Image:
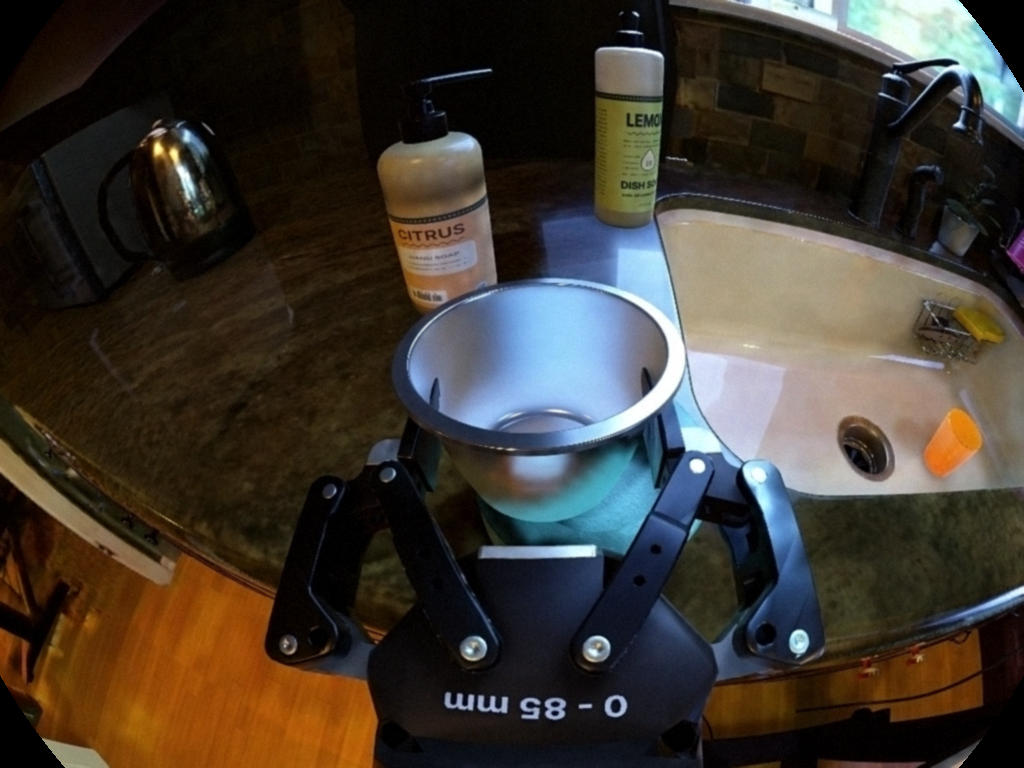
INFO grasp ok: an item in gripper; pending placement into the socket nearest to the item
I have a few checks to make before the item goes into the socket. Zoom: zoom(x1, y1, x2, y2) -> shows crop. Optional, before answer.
zoom(390, 180, 820, 610)
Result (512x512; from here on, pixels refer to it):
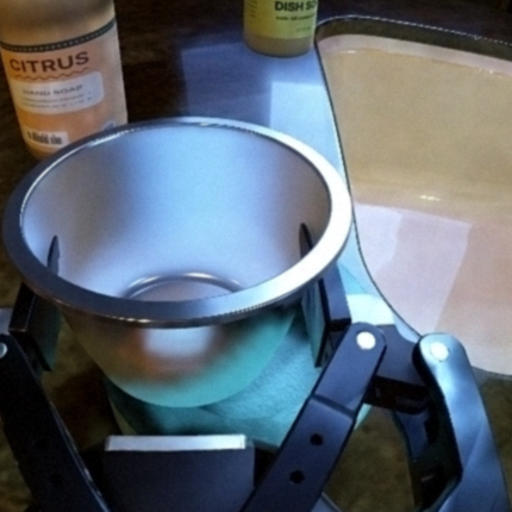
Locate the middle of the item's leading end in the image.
(184,335)
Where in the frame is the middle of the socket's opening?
(243,330)
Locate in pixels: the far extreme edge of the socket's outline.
(245,258)
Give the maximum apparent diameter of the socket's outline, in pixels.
187 px
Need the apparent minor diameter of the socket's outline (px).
159 px
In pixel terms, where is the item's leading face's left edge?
(100,330)
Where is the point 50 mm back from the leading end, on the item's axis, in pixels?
(176,213)
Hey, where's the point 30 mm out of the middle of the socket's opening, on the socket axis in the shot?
(251,277)
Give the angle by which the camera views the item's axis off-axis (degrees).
40°
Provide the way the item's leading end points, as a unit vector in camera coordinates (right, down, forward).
[0.10, 0.78, 0.62]
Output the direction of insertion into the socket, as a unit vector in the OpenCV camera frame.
[0.08, 0.68, 0.73]
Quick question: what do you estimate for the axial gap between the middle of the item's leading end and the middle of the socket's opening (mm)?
7 mm
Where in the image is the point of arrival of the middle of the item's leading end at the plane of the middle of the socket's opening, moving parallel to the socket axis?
(184,345)
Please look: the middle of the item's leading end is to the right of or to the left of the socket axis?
left
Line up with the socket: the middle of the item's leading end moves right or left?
right
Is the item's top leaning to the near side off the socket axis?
no
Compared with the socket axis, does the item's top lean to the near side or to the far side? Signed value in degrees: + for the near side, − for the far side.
-8
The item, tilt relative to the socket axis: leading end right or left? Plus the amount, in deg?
right, 2°
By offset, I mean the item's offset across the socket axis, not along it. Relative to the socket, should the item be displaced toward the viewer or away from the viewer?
Away from the viewer
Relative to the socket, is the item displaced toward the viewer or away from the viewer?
Toward the viewer
